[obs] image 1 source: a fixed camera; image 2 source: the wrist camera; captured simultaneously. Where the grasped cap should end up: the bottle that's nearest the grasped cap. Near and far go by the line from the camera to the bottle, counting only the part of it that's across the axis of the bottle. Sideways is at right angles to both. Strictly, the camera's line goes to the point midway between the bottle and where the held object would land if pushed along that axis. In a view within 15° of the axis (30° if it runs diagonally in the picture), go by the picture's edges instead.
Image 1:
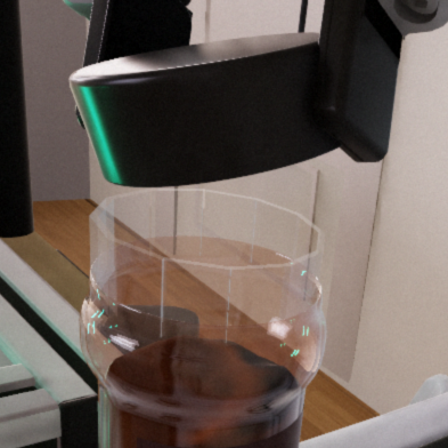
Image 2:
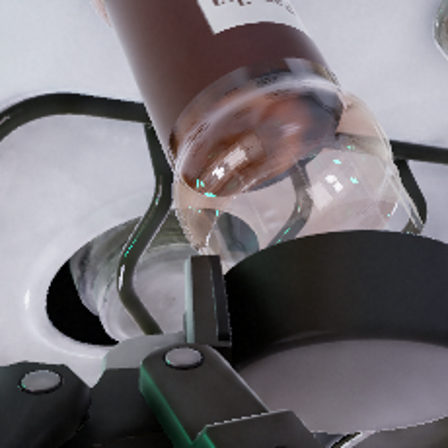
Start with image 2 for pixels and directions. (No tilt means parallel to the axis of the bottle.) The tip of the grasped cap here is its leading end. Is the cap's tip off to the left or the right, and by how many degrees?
The right, 20°
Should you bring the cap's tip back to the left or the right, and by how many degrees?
The left, 20°
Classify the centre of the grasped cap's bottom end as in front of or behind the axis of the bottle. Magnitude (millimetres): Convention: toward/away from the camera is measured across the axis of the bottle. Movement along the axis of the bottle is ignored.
In front, 9.2 mm
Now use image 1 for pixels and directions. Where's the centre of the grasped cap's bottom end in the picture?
(235, 150)
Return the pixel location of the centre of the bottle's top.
(215, 224)
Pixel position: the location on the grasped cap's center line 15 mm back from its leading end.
(212, 73)
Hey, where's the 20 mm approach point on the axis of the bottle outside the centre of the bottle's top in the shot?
(221, 124)
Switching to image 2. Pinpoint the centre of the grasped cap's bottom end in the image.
(347, 295)
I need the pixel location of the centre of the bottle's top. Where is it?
(325, 266)
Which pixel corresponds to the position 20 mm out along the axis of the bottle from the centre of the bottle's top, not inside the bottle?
(366, 347)
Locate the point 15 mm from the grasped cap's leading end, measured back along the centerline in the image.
(353, 370)
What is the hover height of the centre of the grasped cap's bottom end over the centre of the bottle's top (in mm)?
13.2 mm
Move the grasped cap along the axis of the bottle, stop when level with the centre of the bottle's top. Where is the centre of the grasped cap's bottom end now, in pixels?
(320, 242)
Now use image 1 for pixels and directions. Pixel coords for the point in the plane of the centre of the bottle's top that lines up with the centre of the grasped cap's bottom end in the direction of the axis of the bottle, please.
(231, 211)
